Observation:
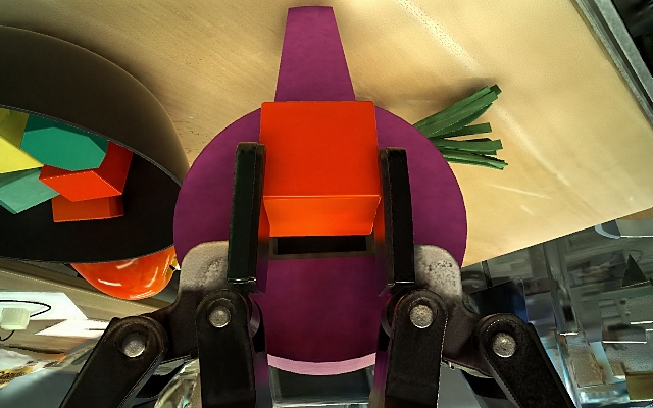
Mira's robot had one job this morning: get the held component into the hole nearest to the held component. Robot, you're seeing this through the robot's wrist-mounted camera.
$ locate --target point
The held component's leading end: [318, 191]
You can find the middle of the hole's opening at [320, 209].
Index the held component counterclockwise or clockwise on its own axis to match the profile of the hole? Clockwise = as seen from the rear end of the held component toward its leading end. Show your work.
Across its leading end, its midline runs from [268, 192] to [368, 191]
Matched to the hole, that would run from [268, 193] to [368, 189]
So it's rolled about 2° clockwise
=> counterclockwise

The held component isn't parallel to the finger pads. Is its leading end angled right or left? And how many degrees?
right, 1 deg

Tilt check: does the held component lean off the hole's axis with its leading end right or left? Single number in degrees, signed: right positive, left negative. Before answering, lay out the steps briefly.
Leading end at [318, 191]
20 mm back along its center line: [318, 159]
If it were straight, that would be at [318, 158]
The difference has a component of 0.5 px right
At about 3.48 px/mm, that's 0.5 / 3.48 = 0.1 mm
Its rear end leans asin(0.1 / 20) = 0° that way
=> 0

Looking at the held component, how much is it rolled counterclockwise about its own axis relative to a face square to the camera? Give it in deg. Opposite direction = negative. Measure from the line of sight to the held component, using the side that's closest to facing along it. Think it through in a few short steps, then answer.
Across its leading end, its midline runs from [268, 192] to [368, 191]
Square to the camera, that would run from [269, 191] to [368, 191]
So it's rolled about 1° counterclockwise
=> 1

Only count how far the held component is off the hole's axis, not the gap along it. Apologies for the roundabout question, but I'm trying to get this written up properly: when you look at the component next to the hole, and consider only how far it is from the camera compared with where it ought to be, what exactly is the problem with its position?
It's too close to the camera

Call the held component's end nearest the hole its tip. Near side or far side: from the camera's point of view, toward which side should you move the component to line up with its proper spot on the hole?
Far side

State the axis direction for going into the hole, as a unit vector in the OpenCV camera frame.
[-0.01, 0.46, 0.89]

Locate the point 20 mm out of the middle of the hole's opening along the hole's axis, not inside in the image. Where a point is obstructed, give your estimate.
[320, 181]

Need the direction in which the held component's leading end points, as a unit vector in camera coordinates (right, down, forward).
[-0.02, 0.44, 0.90]

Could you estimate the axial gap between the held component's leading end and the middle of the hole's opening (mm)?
16.6 mm

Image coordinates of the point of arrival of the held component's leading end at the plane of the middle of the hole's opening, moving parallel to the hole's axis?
[319, 213]

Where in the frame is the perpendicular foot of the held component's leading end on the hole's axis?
[320, 186]
